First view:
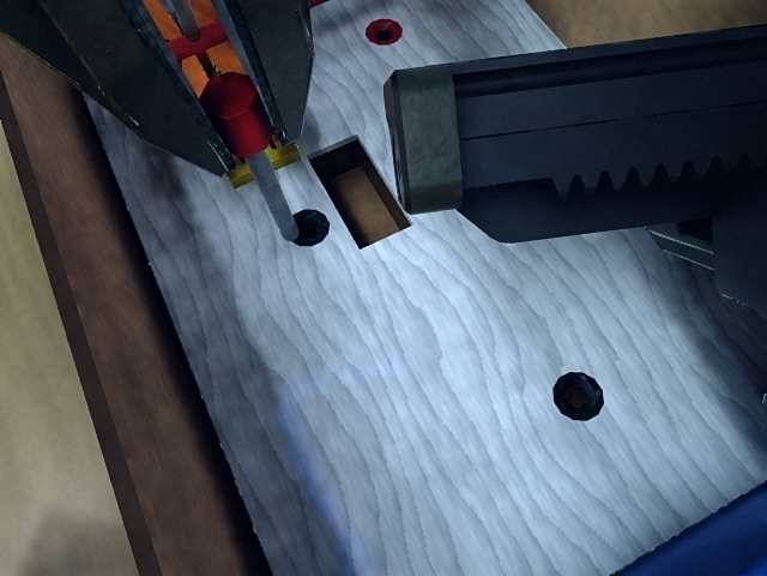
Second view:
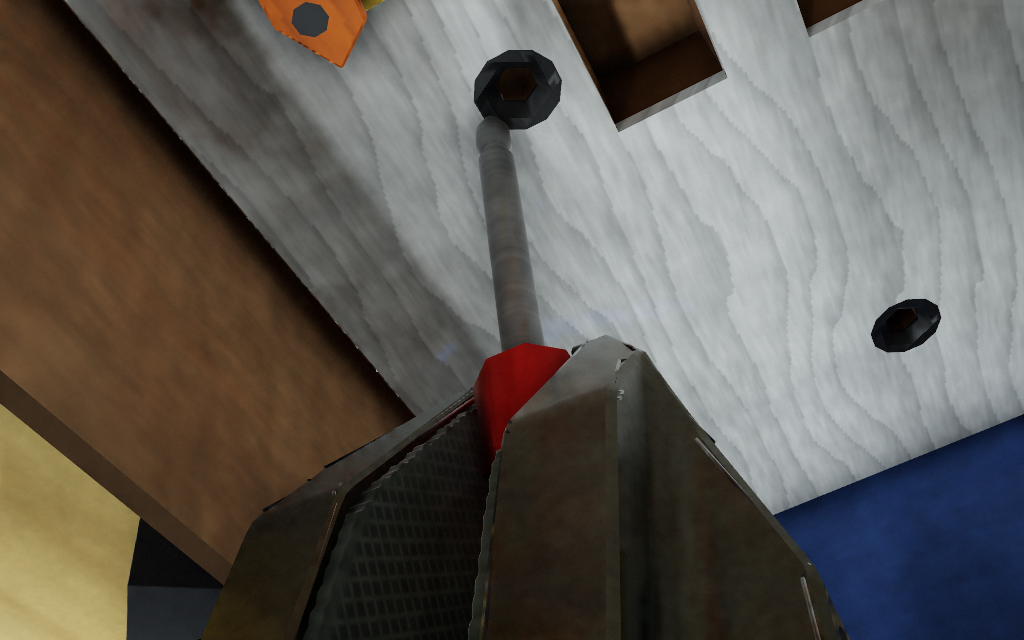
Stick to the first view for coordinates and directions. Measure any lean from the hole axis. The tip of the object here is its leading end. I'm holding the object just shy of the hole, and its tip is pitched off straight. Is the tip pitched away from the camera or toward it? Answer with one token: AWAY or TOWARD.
AWAY
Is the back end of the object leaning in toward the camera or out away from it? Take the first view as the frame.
toward
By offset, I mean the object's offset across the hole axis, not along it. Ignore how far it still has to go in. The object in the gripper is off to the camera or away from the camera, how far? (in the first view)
To the camera, 2.1 mm.
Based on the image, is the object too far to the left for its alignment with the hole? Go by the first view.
Yes
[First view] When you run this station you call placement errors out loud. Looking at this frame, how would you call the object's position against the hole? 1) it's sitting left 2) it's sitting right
1
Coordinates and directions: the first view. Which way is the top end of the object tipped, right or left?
It's tipped left.
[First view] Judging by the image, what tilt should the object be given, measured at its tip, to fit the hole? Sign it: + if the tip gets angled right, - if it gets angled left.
-3°
